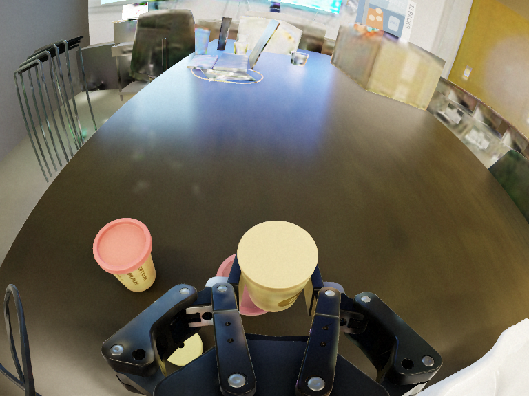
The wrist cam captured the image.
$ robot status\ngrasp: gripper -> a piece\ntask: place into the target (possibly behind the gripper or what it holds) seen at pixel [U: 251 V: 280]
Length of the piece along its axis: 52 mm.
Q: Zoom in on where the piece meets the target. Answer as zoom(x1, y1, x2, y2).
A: zoom(160, 200, 320, 360)
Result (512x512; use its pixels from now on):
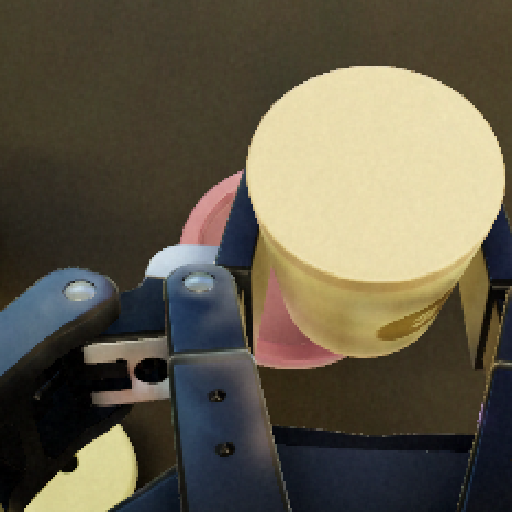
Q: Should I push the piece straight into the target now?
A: Not yet. Tilt the piece's top 7.3° right and 2.3° away from the camera, pivoting on its bottom. Move the piece 18 mm left and 3 mm away from the camera. Then guide it straight in.
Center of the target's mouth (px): (291, 255)
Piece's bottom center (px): (362, 283)
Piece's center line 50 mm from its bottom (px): (376, 170)
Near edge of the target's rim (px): (259, 338)
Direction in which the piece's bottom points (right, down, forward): [-0.02, 0.72, 0.70]
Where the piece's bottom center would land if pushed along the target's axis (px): (359, 290)
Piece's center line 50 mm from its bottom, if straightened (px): (413, 171)
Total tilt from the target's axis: 7.7°
